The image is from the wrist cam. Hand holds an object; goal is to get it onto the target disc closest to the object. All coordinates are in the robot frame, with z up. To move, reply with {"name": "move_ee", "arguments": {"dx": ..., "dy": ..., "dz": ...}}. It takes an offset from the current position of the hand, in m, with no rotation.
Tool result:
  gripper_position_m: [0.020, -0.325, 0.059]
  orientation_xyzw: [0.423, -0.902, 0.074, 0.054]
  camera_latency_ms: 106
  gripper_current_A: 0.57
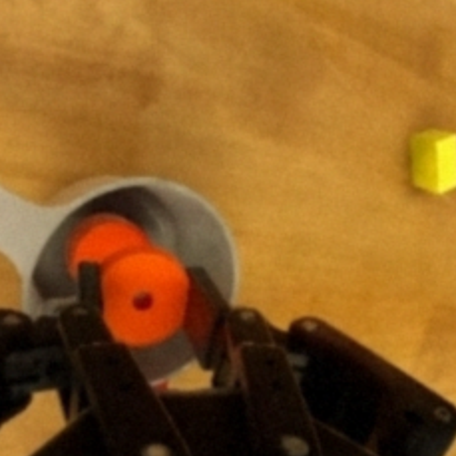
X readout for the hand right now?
0.020

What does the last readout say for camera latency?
106 ms

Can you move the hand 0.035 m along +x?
{"name": "move_ee", "arguments": {"dx": 0.035, "dy": 0.000, "dz": 0.000}}
